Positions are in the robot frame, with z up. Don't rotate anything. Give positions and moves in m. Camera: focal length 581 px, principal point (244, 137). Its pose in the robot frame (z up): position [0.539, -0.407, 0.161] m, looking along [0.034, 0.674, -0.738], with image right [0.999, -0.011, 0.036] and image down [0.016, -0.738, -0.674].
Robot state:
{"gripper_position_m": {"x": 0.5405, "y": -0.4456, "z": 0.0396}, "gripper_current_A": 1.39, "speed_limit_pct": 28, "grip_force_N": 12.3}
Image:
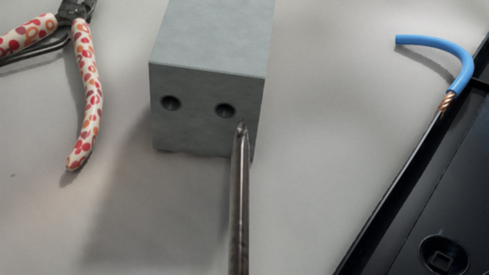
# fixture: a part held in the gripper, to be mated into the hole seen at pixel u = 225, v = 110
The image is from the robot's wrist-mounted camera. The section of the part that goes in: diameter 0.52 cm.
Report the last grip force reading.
12.3 N

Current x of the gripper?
0.5405

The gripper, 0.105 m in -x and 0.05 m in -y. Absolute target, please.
{"x": 0.4355, "y": -0.4956, "z": 0.0396}
